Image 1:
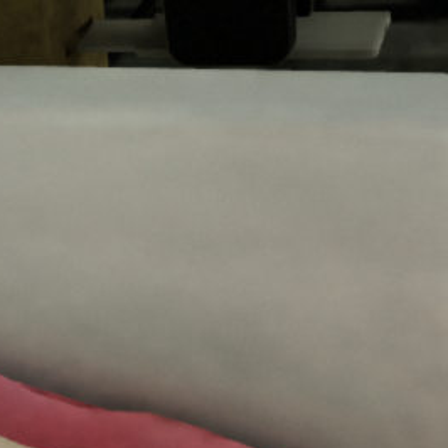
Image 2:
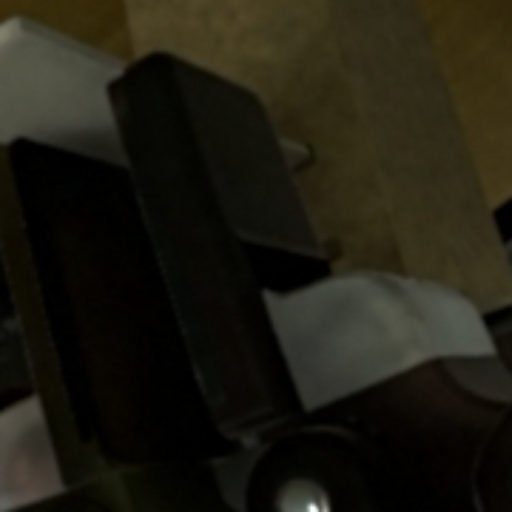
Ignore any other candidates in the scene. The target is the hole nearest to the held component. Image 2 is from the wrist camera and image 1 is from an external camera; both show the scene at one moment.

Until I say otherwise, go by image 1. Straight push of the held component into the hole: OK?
Not yet. Twist the held component 7 degrees clockwise, as seen from its back end. Shift the held component 2.9 mm farther from the camera. Then guide it straight in.
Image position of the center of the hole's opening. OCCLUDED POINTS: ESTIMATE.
x=79, y=36
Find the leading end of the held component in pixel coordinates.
x=85, y=35
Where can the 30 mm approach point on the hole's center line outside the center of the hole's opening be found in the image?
x=230, y=36
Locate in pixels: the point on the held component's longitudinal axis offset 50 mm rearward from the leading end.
x=349, y=35
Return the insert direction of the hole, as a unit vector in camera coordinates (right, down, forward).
[-0.89, -0.08, 0.45]
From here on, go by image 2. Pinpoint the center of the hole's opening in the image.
x=260, y=176
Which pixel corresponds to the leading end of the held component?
x=270, y=173
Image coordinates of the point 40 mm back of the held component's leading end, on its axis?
x=70, y=104
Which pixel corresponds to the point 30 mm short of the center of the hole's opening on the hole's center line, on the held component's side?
x=122, y=129
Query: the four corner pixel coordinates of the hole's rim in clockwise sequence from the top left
x=205, y=185, x=311, y=141, x=318, y=165, x=210, y=208
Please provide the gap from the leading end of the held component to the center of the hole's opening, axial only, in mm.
2.3 mm
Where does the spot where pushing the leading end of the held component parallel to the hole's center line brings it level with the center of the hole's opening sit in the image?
x=279, y=176
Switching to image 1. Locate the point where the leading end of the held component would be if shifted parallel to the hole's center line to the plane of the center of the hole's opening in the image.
x=74, y=35
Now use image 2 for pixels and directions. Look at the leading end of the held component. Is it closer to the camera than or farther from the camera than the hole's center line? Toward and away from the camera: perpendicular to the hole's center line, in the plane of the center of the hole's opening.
Closer
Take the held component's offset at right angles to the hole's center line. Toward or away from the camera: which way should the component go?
Away from the camera
